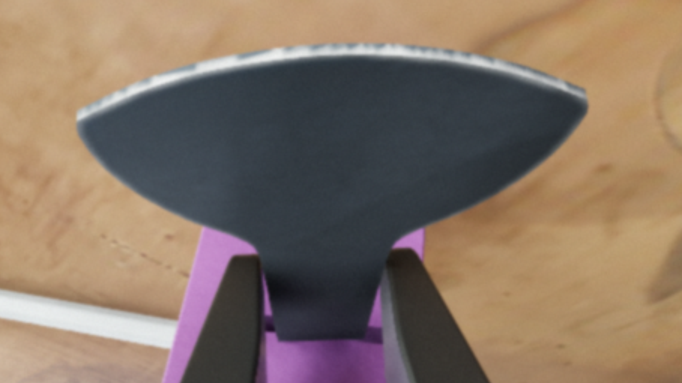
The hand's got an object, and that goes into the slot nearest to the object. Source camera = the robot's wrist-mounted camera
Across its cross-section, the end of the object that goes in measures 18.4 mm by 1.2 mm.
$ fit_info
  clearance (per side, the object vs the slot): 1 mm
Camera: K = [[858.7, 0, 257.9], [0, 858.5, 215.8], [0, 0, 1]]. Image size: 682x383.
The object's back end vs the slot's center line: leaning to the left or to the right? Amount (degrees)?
1 deg right
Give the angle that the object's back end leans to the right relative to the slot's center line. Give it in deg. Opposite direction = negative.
+1
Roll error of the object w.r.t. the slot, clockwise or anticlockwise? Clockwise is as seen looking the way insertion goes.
anticlockwise
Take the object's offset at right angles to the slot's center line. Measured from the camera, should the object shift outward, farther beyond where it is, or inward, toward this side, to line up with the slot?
Outward
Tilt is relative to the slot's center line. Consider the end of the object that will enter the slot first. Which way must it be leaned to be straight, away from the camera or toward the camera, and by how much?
Toward the camera, 12°
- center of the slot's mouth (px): (323, 329)
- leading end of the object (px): (320, 337)
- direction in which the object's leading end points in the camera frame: [0.05, 0.46, 0.89]
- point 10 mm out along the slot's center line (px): (323, 294)
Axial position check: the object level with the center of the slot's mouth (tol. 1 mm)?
yes
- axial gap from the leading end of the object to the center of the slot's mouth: 0 mm
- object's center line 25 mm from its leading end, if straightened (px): (320, 241)
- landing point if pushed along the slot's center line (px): (320, 337)
